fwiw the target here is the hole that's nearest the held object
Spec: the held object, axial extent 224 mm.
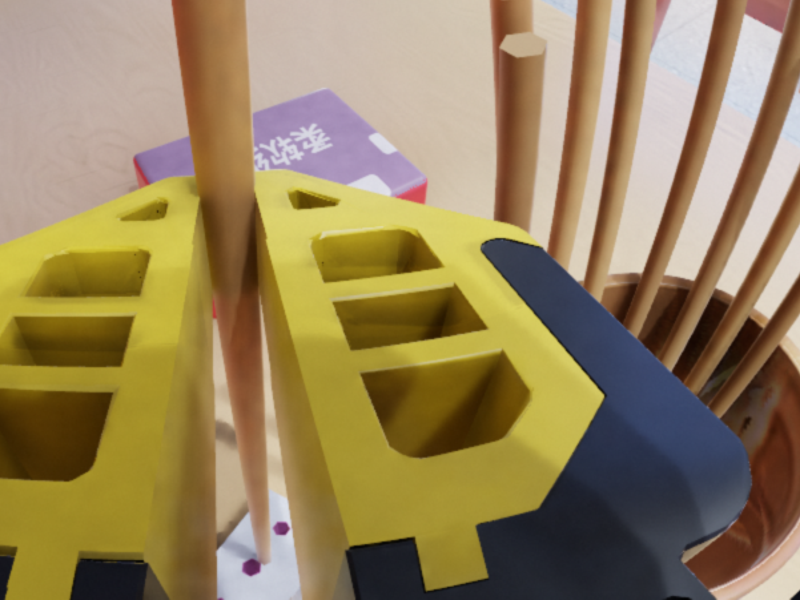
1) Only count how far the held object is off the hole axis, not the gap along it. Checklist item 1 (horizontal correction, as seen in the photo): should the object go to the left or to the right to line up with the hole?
Left
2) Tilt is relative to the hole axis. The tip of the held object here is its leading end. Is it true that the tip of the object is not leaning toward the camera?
Yes
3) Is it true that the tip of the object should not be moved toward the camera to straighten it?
No
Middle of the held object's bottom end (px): [264, 559]
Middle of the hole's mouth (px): [251, 567]
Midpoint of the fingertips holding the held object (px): [229, 203]
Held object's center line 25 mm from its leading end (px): [262, 542]
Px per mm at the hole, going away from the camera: 2.6
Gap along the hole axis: 0.0075 m
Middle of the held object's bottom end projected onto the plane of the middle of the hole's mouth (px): [265, 565]
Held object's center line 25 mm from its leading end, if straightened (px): [260, 536]
